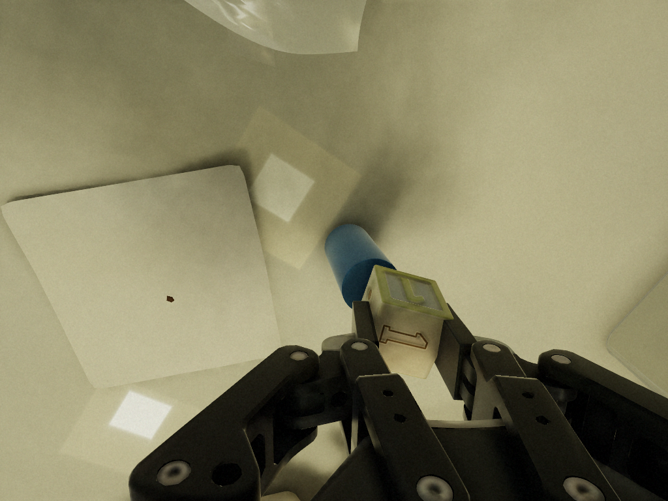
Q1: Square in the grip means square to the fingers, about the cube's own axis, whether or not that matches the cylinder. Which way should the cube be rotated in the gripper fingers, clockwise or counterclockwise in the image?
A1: Counterclockwise
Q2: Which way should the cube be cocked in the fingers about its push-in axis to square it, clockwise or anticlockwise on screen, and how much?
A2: anticlockwise, 14°
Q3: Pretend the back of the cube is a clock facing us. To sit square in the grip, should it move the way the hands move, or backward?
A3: It should move backward, 14°.
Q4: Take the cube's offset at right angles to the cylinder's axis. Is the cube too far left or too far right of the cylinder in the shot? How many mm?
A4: Right, 7.9 mm
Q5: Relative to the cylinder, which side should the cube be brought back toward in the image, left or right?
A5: Left
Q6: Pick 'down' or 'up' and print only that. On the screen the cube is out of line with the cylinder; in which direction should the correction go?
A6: up
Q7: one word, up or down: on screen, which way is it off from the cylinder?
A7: down
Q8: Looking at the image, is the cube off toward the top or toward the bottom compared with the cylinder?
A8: It's off toward the bottom of the image.
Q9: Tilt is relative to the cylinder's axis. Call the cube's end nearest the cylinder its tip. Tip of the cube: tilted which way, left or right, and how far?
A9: 8° to the right
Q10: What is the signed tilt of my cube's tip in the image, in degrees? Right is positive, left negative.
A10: 8°
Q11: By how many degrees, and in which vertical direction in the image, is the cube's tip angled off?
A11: 4° up
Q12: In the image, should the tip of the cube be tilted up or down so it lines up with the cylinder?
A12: down
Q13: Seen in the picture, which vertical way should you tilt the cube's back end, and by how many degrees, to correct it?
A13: Up, 4°
